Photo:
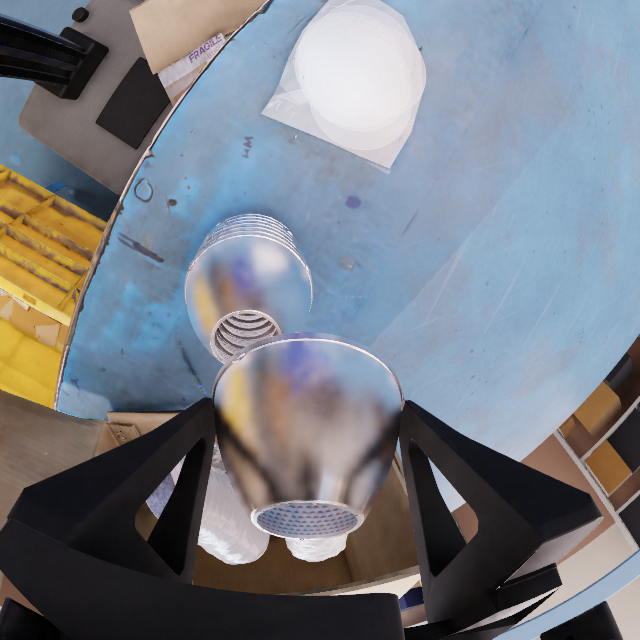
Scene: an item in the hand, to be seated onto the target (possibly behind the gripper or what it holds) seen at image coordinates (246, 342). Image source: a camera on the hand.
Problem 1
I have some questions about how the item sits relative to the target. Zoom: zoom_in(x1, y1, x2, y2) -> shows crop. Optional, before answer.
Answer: zoom_in(100, 160, 470, 530)
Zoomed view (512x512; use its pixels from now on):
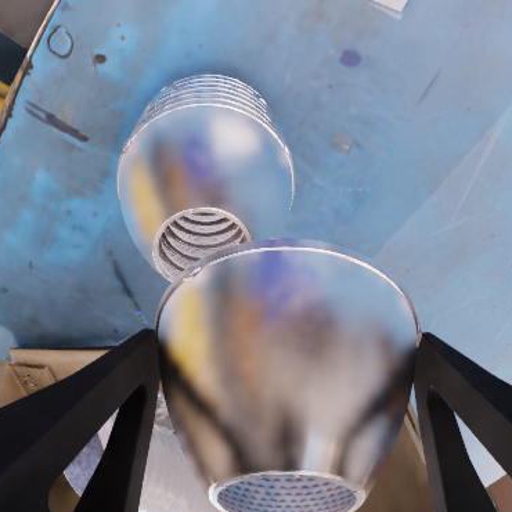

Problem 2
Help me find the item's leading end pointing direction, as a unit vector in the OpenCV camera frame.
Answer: [-0.02, -0.54, 0.84]

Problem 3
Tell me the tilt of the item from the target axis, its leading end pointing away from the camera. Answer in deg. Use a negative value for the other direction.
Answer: -1

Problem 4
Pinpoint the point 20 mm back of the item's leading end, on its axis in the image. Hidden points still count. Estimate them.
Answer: (286, 407)

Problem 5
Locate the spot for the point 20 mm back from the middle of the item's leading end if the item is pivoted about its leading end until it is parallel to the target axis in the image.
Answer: (299, 406)

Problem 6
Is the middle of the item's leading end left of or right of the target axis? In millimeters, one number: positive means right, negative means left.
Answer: 21.3

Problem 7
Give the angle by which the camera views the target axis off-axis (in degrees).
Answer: 35

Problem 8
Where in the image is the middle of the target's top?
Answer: (203, 252)

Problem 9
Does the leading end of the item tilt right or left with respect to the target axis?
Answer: Right

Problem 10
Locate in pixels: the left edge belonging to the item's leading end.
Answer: (158, 342)

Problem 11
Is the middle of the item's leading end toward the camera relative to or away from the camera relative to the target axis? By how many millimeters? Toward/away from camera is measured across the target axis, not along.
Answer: 11.0 mm away

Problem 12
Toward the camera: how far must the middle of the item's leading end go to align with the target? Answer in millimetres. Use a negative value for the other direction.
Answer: 11.0

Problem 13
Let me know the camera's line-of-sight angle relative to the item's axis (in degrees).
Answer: 49

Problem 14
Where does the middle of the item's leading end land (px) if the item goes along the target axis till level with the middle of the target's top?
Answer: (272, 274)

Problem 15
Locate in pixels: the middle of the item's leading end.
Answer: (287, 346)

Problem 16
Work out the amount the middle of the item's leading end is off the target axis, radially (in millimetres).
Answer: 24.0

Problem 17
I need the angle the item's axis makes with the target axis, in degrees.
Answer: 9
